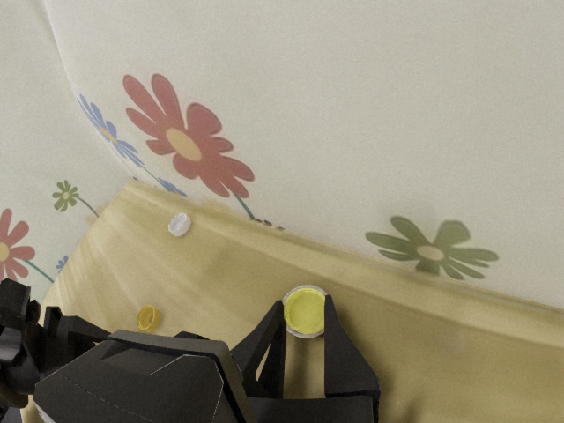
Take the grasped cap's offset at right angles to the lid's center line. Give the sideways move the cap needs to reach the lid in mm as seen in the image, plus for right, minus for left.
-6 mm
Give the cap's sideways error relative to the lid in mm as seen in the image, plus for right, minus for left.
+6 mm
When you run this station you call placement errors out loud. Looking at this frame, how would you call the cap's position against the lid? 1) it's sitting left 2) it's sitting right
2
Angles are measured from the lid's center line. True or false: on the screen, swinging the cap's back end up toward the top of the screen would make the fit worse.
False
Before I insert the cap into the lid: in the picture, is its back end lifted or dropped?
Dropped
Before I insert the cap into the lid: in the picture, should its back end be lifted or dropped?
Lifted
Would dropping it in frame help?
No
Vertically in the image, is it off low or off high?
Low
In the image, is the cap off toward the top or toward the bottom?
Bottom
